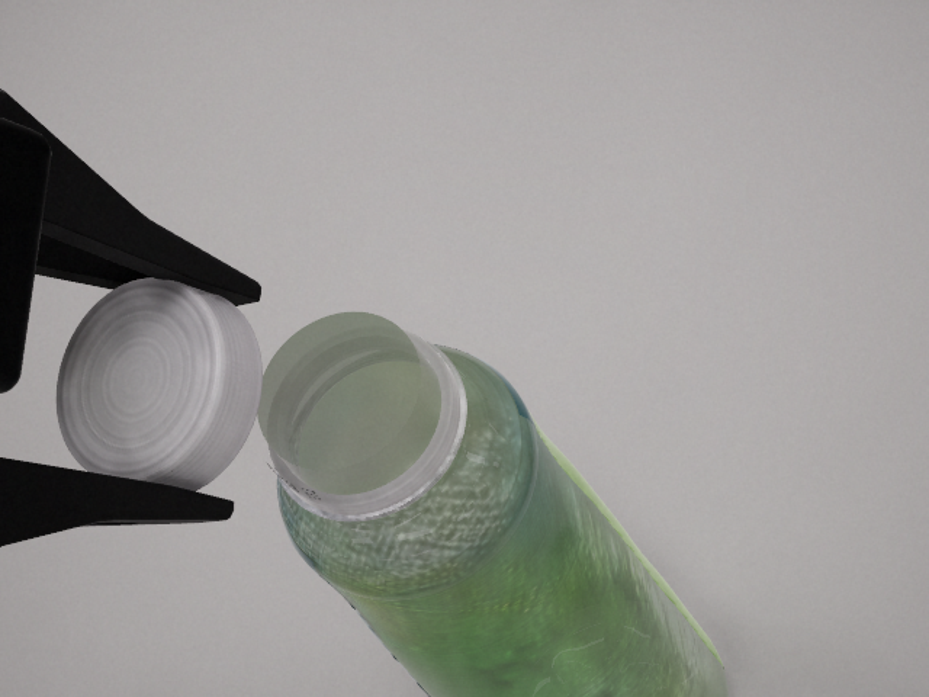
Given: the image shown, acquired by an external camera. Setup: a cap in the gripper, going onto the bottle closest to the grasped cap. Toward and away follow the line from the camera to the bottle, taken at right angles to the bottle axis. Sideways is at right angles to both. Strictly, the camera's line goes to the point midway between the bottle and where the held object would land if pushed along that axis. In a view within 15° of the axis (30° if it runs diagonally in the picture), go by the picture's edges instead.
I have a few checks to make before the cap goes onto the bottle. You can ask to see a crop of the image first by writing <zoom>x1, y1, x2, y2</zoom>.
<zoom>0, 157, 540, 697</zoom>
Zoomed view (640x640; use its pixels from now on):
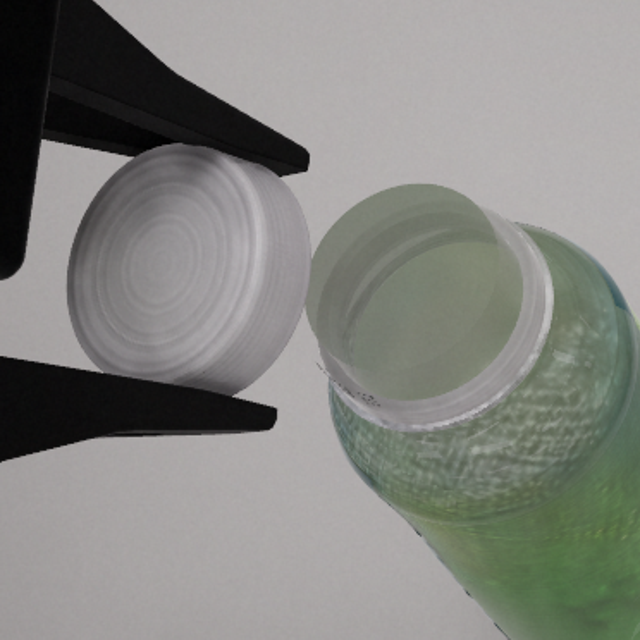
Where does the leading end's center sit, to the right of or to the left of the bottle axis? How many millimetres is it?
23.4 mm left
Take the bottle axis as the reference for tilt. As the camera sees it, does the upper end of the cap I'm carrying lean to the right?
No
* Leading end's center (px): (211, 281)
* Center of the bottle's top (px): (400, 276)
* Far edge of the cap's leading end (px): (146, 206)
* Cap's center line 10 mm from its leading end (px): (171, 267)
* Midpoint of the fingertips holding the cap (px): (278, 292)
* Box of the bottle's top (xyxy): [303, 182, 499, 372]
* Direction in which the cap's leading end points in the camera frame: [0.56, 0.23, 0.80]
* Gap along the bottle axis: 28.7 mm
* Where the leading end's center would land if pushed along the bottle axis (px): (282, 357)
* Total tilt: 17.8 degrees
